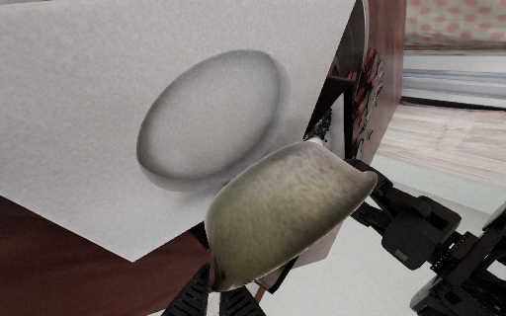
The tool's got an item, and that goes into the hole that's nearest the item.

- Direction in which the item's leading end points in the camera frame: [-0.56, -0.81, 0.18]
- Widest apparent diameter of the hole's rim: 177 px
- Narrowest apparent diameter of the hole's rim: 115 px
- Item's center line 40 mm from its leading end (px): x=290, y=223
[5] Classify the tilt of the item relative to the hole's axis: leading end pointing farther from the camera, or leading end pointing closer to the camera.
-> Closer
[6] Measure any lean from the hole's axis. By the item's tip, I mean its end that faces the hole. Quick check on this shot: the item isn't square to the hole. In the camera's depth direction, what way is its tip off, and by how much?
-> Toward the camera, 18°
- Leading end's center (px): x=253, y=170
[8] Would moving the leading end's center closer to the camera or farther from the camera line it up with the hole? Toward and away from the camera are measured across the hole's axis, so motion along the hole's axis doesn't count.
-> Closer
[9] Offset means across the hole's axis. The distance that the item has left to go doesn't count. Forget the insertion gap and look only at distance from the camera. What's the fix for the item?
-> Move it toward the camera.
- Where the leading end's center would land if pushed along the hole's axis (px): x=245, y=160
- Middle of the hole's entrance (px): x=228, y=136
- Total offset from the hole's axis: 32 mm
